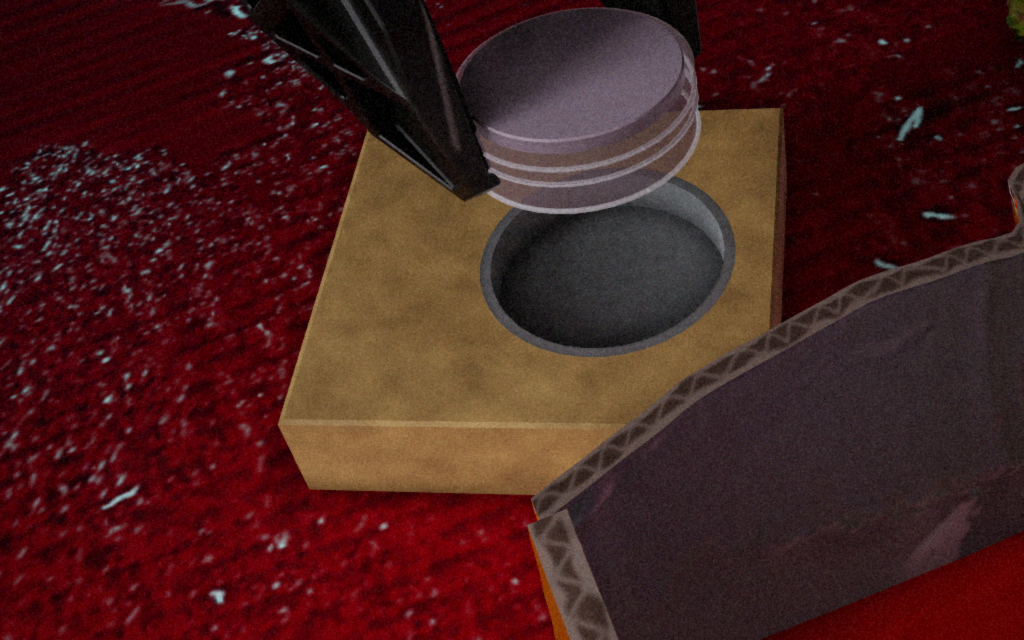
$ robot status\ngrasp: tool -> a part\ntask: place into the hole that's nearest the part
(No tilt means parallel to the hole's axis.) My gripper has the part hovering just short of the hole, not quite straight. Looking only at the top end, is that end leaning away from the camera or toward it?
Away from the camera.
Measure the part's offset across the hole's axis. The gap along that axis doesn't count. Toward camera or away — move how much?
1 mm away from the camera.
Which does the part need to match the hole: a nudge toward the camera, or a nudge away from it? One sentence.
It needs a nudge away from the camera.
